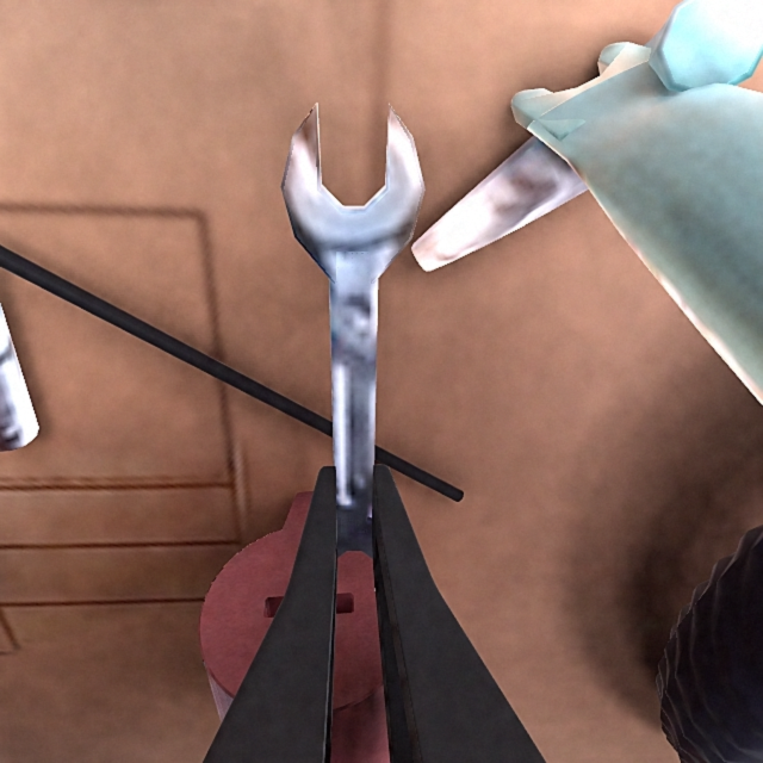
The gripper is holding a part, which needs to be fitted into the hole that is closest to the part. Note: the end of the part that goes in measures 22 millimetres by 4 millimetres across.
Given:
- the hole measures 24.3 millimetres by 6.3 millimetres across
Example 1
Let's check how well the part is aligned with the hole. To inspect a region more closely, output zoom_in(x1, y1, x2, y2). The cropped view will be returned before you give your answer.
zoom_in(160, 360, 530, 730)
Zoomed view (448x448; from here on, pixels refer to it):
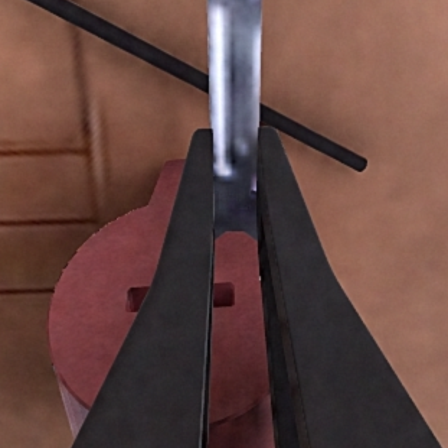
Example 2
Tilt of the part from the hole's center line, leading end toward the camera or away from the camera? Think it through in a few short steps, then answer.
If it were straight, the part would be seen about 36° from end-on
It's seen about 39° from end-on
Its tail end leans 39 - 36 = 3° away from the camera, so its leading end points toward the camera
Answer: toward
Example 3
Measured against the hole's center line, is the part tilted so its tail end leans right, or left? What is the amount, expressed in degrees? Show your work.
Leading end at (235, 274)
50 mm back along its center line: (235, 85)
If it were straight, that would be at (231, 93)
The difference has a component of 4.4 px right
At about 5.69 px/mm, that's 4.4 / 5.69 = 0.8 mm
Its tail end leans asin(0.8 / 50) = 1° that way, so its leading end points left
Answer: right, 1°
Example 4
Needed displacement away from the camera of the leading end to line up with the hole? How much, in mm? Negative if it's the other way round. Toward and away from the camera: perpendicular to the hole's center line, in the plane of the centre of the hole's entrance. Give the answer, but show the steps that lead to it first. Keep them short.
Leading end at (235, 274), hole at (180, 296)
Gap along the axis ≈ 11.4 mm
Pushed straight in, it lands at (235, 306)
Its miss has a component of 15.3 px toward the camera
Scale that way ≈ 3.93 px/mm
Offset = 15.3 / 3.93 = 3.9 mm
Answer: 3.9
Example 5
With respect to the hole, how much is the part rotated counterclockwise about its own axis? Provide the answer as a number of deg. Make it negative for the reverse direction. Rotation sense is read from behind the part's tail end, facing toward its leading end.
-2
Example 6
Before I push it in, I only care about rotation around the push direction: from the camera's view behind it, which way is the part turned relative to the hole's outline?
Clockwise
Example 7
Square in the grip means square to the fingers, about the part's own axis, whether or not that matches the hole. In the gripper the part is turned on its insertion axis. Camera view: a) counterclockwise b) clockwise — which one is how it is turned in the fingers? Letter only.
b
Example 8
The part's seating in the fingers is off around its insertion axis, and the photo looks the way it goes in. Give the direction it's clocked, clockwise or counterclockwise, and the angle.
clockwise, 3°
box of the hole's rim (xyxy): [125, 281, 234, 312]
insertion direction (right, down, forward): [-0.01, 0.83, 0.55]
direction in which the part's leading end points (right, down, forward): [-0.02, 0.86, 0.52]
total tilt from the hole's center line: 3°
